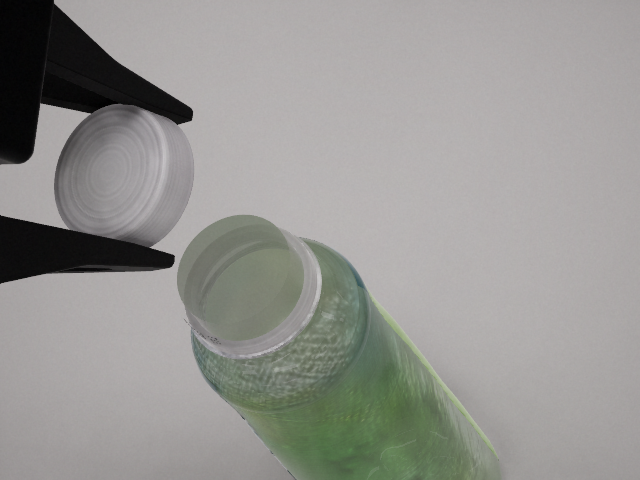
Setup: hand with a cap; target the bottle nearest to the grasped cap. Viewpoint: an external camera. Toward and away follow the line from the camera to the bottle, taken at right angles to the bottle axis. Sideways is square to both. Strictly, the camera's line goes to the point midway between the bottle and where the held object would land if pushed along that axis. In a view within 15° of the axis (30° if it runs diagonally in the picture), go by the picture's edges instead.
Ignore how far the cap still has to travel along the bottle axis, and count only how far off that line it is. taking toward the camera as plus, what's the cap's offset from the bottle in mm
-23.2 mm
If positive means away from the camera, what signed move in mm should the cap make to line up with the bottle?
-23.2 mm
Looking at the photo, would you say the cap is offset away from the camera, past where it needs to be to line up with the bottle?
Yes
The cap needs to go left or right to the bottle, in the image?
Right
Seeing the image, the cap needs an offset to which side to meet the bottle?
The right
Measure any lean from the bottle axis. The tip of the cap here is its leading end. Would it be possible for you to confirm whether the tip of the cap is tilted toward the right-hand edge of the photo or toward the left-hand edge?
It is tilted toward the right-hand edge.
